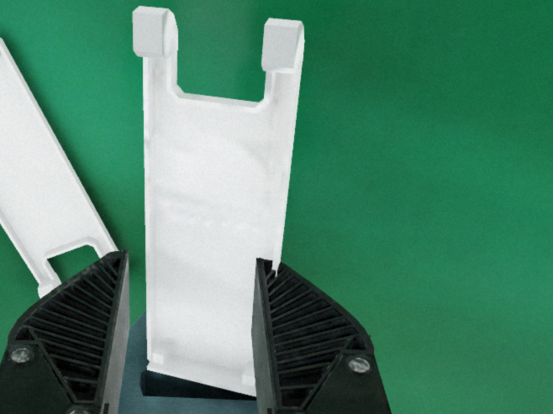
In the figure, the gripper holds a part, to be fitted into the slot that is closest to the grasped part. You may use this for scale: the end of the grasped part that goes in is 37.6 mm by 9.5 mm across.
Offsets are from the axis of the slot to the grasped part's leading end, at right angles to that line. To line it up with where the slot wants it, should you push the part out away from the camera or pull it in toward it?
Pull in

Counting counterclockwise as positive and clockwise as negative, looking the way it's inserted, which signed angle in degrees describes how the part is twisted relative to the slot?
-17°

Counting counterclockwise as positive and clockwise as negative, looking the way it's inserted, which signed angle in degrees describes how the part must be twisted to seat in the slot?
17°

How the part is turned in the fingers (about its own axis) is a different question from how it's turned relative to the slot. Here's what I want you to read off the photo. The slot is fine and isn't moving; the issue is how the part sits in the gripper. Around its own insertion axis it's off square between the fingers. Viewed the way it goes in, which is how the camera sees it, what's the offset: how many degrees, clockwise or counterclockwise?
18 degrees clockwise
